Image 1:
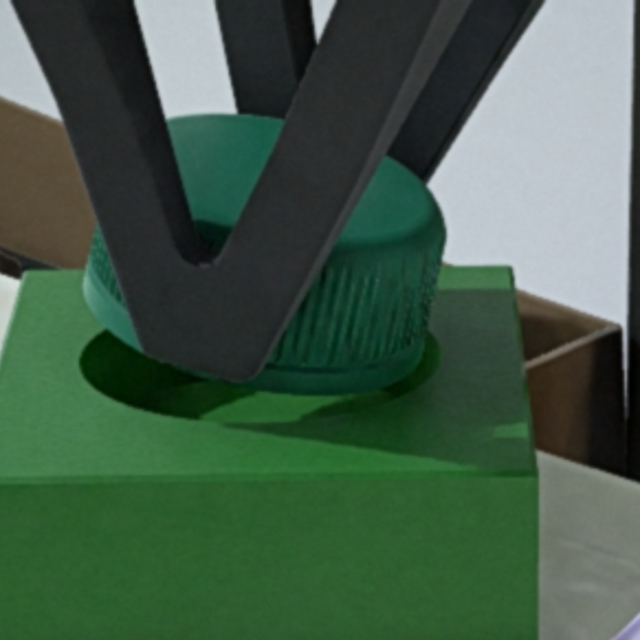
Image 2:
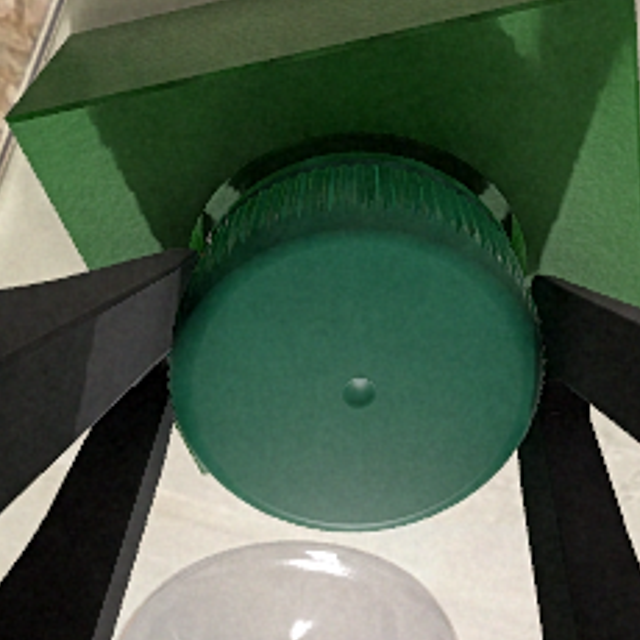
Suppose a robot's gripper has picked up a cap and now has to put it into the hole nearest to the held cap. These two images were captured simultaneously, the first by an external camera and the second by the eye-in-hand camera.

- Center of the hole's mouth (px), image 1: (261, 355)
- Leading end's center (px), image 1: (254, 314)
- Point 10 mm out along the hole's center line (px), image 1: (259, 280)
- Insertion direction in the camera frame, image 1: [-0.01, 0.92, 0.40]
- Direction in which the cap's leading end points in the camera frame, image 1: [-0.23, 0.86, 0.45]
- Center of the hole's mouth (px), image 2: (359, 281)
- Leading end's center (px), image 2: (359, 311)
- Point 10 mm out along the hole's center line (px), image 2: (359, 330)
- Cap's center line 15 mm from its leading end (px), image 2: (361, 372)
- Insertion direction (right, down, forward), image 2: [-0.05, -0.56, 0.82]
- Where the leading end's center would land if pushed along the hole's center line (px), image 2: (359, 285)
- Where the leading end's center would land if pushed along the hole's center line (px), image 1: (255, 355)
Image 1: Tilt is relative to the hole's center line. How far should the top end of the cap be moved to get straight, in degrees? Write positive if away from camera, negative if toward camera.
+5°
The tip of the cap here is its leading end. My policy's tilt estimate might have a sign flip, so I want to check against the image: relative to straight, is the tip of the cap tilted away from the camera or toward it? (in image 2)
The tip is tilted away from the camera.
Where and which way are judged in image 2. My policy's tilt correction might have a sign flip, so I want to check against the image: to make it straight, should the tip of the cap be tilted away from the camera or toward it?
The tip should be tilted toward the camera.
